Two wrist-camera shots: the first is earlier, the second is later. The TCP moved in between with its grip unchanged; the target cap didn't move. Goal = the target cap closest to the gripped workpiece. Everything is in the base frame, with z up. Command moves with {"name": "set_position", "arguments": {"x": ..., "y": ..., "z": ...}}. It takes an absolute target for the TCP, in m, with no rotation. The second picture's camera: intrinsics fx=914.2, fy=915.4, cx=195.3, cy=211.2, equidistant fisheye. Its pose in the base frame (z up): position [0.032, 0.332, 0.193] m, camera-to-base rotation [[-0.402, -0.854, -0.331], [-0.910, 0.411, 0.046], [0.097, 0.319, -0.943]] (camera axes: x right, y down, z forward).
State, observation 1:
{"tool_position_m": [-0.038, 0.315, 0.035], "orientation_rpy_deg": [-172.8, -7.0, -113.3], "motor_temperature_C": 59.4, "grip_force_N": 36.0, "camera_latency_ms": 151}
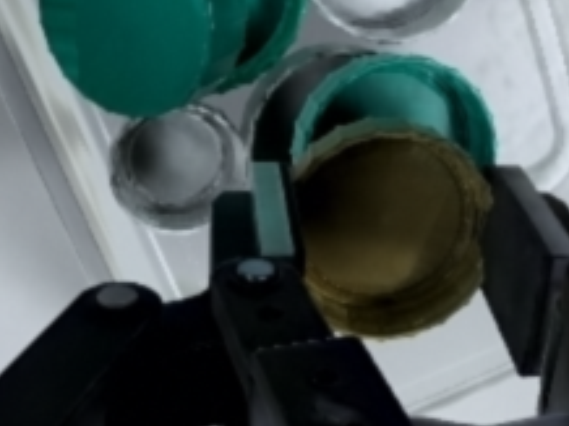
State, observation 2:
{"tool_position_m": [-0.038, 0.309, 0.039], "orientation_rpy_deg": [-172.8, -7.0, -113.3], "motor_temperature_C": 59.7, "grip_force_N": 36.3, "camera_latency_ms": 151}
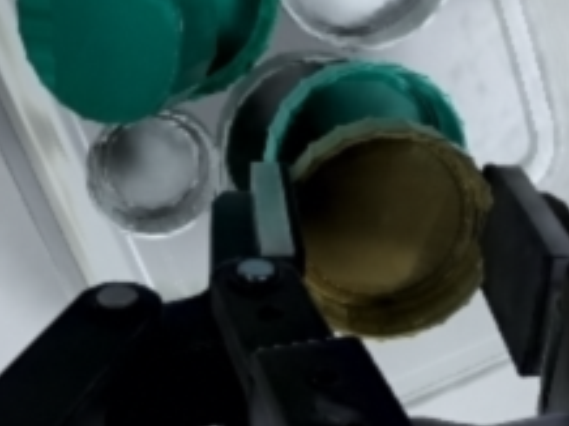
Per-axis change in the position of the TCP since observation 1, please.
[0.000, -0.006, 0.004]

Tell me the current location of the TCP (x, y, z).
[-0.038, 0.309, 0.039]

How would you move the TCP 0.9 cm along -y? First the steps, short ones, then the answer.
Now at [-0.038, 0.309, 0.039]
Move by [0.000, -0.009, 0.000]
x: -0.038 + 0.000 = -0.038
y: 0.309 - 0.009 = 0.300
z: 0.039 + 0.000 = 0.039
Final answer: {"name": "set_position", "arguments": {"x": -0.038, "y": 0.300, "z": 0.039}}
